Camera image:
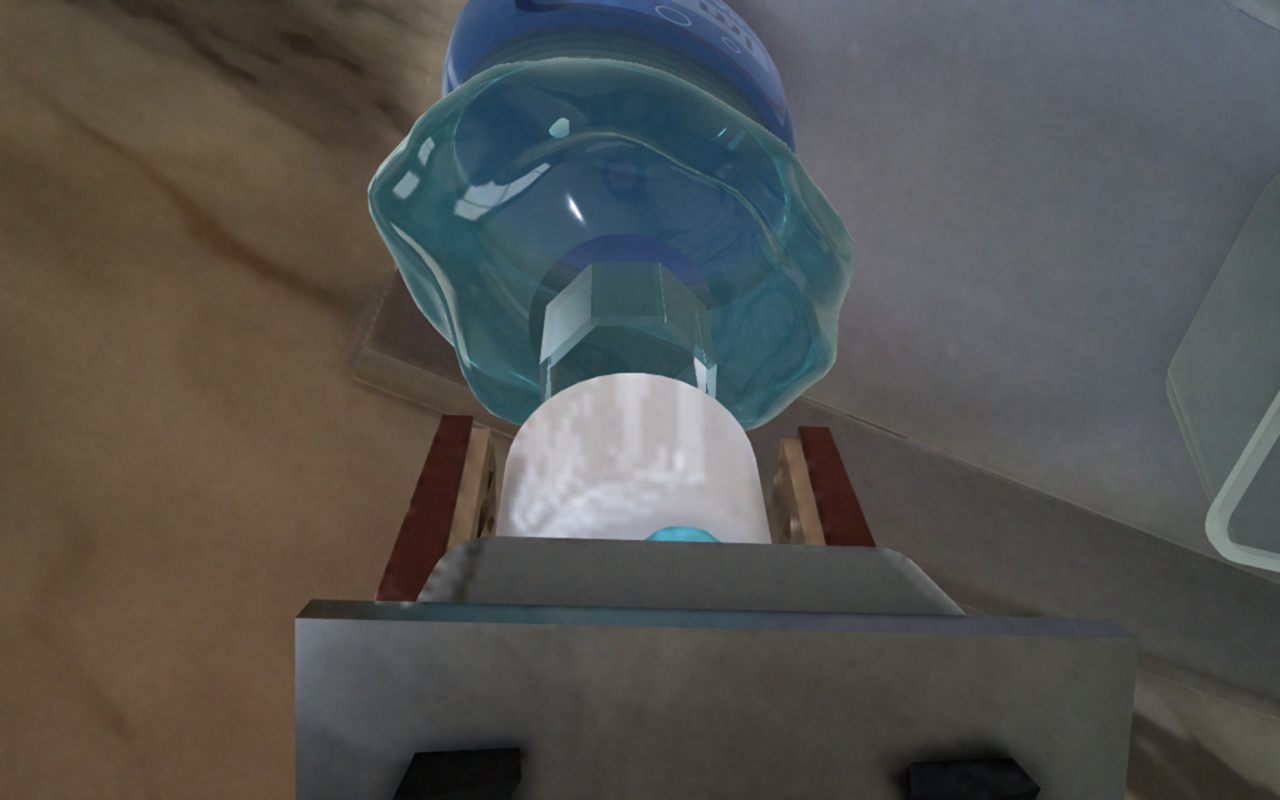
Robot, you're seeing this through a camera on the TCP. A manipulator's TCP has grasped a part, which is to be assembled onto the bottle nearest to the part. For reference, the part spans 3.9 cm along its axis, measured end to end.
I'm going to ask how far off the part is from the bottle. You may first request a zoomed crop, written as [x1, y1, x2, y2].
[340, 200, 840, 700]
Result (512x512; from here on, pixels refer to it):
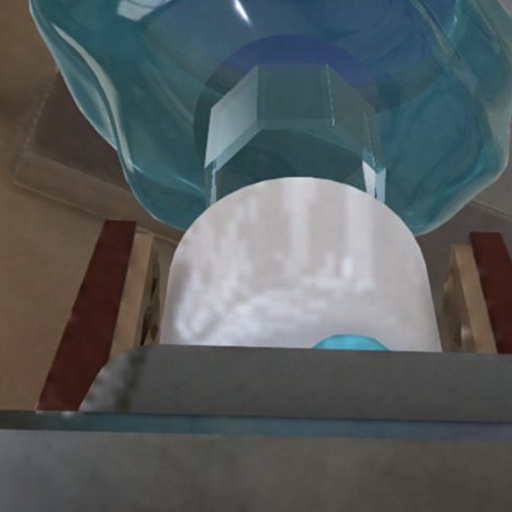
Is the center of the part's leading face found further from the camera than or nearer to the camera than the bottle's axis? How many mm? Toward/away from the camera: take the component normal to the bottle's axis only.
further, 2.1 mm
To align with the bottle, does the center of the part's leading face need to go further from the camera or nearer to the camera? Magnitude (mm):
nearer, 2.1 mm
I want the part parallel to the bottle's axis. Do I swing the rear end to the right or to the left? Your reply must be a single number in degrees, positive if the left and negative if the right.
0
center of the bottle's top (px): (295, 201)
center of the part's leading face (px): (298, 292)
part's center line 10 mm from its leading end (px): (299, 341)
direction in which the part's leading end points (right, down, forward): [-0.02, -0.47, 0.88]
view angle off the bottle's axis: 28°
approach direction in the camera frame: [-0.03, -0.46, 0.88]
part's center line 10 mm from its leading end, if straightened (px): (300, 340)
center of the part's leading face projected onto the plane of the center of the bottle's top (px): (295, 215)
